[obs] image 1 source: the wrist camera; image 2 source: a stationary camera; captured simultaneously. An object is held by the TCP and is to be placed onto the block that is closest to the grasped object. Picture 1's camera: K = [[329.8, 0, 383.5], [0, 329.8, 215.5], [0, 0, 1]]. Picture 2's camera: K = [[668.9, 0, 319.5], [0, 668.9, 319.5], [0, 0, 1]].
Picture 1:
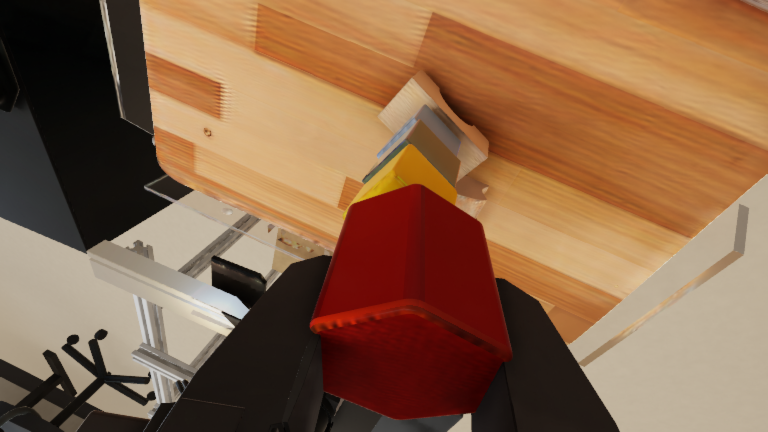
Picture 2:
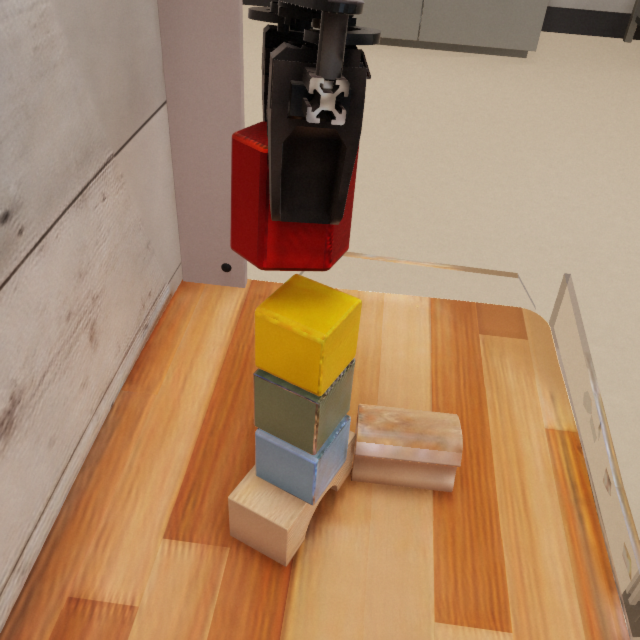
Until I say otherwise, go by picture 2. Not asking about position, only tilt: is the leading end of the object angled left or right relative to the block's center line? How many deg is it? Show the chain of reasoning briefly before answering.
Leading end at [289, 250]
10 mm back along its center line: [291, 224]
If it were straight, that would be at [290, 226]
The difference has a component of 0.6 px right
At about 2.89 px/mm, that's 0.6 / 2.89 = 0.2 mm
Its tail end leans asin(0.2 / 10) = 1° that way, so its leading end points left
So: Left, 1°

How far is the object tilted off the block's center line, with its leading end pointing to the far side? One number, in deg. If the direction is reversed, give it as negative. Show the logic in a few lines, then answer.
If it were straight, the object would be seen about 57° from end-on
It's seen about 68° from end-on
Its tail end leans 68 - 57 = 11° to the far side, so its leading end points to the near side
So: -11

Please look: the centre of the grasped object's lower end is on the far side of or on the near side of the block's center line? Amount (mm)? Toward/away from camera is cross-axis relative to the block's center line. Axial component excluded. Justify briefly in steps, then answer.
Picture 2: leading end at [289, 250], block at [309, 302]
Picture 1: leading end at [410, 242], block at [392, 224]
Let g be the gap along the axis, d the offset away from picture 2's camera, and s the offset to the right in picture 2
s ≈ -7.7 mm
In picture 2 it looks 18.0 mm out along the axis: 0.79 g + 0.61 d + 0.01 s = 18.0
In picture 1 it looks 7.0 mm across the axis (right is positive): 0.99 d + 0.14 s = 7.0
Solving: g = 16.6 mm, d = 8.2 mm
So: Far side, 8.2 mm

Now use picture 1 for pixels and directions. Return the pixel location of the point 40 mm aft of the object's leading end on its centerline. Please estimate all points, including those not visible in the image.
[402, 371]

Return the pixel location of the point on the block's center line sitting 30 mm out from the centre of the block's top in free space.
[365, 281]

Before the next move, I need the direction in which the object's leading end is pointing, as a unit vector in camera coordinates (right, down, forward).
[0.10, -0.58, 0.81]

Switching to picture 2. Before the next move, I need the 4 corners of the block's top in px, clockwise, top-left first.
[253, 307], [295, 270], [363, 297], [324, 338]

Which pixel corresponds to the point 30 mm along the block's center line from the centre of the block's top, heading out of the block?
[313, 231]

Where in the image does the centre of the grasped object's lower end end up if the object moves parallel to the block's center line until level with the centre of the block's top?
[288, 288]

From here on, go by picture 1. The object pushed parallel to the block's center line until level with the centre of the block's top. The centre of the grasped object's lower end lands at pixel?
[420, 214]
